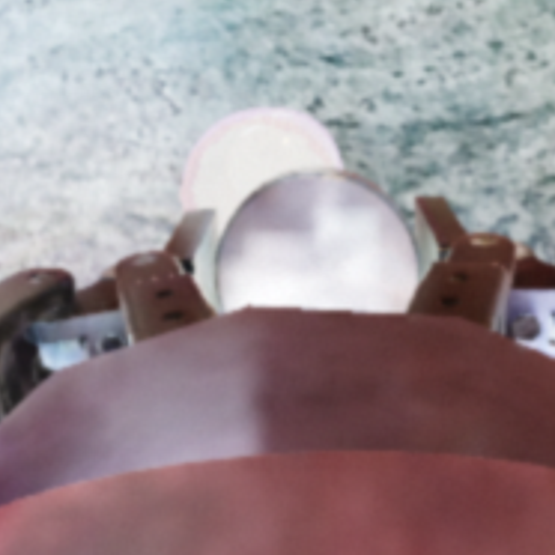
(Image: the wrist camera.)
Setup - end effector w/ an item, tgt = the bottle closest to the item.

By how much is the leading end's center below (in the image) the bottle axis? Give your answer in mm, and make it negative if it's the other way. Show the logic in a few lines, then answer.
Leading end at (318, 264), bottle at (258, 197)
Gap along the axis ≈ 12.7 mm
Pushed straight on, it lands at (319, 254)
Its miss has a component of 56.5 px down in the image
Scale that way ≈ 4.09 px/mm
Offset = 56.5 / 4.09 = 13.8 mm
=> 13.8
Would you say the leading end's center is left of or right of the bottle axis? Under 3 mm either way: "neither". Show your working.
Leading end at (318, 264), bottle at (258, 197)
Gap along the axis ≈ 12.7 mm
Pushed straight on, it lands at (319, 254)
Its miss has a component of 60.2 px right
Scale that way ≈ 4.13 px/mm
Offset = 60.2 / 4.13 = 14.6 mm
=> right
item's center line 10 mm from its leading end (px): (317, 273)
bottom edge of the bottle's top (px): (259, 275)
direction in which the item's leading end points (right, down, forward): [0.04, -0.21, 0.98]
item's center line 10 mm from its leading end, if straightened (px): (318, 273)
